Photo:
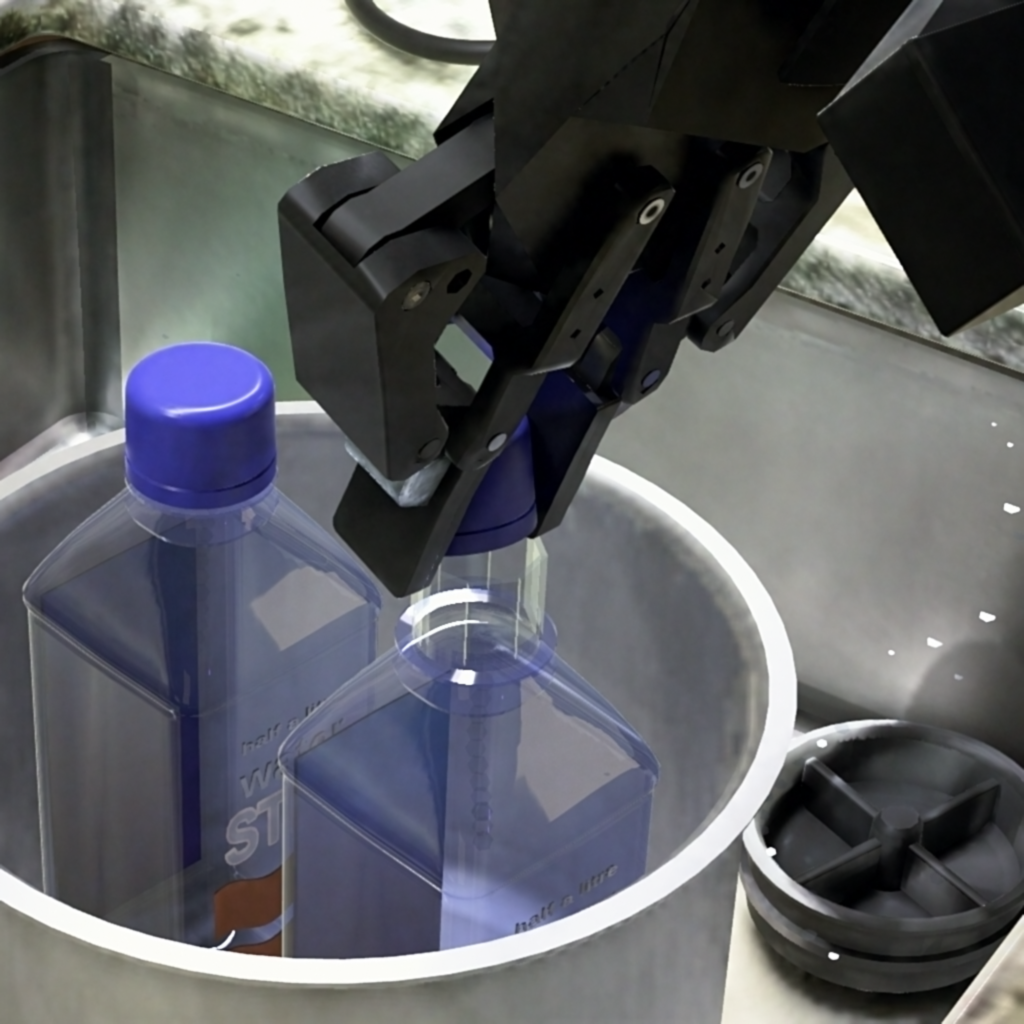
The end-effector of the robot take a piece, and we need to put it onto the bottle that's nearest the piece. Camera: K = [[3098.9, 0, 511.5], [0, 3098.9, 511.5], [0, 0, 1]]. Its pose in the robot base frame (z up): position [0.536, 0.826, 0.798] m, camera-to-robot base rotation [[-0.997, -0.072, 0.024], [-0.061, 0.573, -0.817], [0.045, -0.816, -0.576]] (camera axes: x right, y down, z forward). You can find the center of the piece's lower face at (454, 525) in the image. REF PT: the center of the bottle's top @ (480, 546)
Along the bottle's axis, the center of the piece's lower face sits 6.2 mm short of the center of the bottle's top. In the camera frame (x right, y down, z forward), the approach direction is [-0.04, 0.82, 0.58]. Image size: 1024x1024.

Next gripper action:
Tilt the piece's tail end 6° right and 14° to the near side, pivoting on its bottom. Shift the piece 5 mm right and 2 mm to the far side. Then guide it straight on.
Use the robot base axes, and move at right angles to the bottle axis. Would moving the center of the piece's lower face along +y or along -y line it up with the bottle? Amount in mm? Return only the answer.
-y, 2 mm
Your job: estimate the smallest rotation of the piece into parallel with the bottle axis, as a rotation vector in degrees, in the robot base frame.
[-14, -7, 0]
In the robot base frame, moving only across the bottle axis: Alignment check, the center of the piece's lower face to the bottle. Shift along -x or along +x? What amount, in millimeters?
-x, 5 mm
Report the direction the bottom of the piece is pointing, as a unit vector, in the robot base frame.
[-0.11, 0.24, -0.97]
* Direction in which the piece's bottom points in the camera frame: [0.05, 0.93, 0.36]
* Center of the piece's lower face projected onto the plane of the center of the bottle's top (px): (453, 551)
